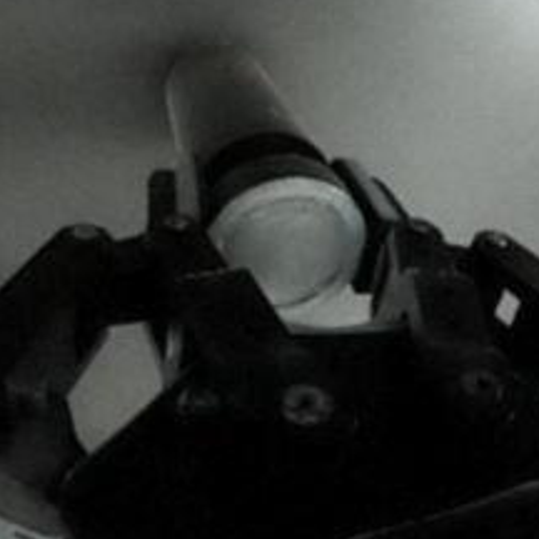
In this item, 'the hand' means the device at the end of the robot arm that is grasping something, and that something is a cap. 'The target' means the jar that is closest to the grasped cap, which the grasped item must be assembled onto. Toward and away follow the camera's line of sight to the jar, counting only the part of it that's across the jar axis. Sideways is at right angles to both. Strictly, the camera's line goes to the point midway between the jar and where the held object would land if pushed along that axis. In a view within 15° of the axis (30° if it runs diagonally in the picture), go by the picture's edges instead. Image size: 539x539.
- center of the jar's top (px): (264, 199)
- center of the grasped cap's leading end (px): (274, 227)
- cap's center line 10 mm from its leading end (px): (282, 249)
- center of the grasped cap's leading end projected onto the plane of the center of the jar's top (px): (262, 199)
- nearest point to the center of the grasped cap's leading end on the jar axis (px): (275, 227)

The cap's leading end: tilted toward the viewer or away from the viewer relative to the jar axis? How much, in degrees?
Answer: 1° away

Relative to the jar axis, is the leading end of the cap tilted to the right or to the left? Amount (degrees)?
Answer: 1° right
